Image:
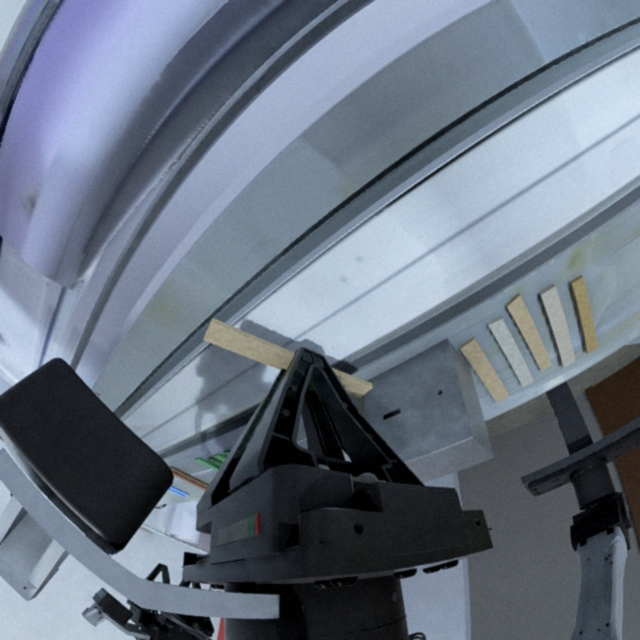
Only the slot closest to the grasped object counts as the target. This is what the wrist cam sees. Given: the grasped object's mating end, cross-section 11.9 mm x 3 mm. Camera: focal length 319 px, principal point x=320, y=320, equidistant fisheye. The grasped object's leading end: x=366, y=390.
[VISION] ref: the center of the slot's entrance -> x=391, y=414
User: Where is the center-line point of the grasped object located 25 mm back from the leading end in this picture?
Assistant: x=329, y=377
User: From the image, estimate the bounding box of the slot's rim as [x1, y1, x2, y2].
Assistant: [383, 408, 400, 420]
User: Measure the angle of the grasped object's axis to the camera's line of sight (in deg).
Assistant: 53
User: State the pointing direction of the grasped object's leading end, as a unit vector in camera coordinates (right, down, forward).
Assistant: [0.83, 0.38, 0.41]
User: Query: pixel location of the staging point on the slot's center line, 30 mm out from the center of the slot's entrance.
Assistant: x=363, y=392
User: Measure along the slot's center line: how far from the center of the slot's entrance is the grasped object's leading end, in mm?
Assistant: 35.4 mm
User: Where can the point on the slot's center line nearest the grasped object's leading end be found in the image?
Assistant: x=357, y=388
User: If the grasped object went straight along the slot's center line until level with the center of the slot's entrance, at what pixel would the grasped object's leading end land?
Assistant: x=400, y=417
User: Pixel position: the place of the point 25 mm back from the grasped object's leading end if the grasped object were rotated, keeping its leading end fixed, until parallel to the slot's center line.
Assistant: x=336, y=367
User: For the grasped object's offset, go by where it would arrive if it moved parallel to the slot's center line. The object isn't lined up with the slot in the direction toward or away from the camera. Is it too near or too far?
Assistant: Too near
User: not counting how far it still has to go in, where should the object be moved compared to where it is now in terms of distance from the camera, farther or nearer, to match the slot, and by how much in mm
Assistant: farther, 8.0 mm
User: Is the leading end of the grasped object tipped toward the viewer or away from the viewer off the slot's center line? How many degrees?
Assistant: 2° toward
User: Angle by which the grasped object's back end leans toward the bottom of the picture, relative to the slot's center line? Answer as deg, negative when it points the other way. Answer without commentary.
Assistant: 15
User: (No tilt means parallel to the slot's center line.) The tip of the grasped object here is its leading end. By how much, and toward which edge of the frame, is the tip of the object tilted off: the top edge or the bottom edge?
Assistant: 15° toward the top edge
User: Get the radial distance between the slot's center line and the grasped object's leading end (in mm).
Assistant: 8.2
